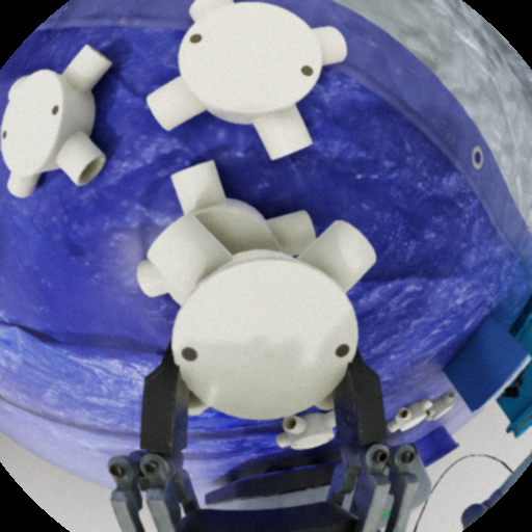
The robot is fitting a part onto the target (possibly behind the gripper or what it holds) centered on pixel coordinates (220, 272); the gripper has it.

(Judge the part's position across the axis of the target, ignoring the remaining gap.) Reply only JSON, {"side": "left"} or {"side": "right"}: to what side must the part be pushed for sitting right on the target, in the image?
{"side": "left"}
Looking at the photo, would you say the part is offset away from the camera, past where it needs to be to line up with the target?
Yes
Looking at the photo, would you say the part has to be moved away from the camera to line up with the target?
No
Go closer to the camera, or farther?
Closer.
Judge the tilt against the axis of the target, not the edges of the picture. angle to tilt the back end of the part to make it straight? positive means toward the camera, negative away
-18°
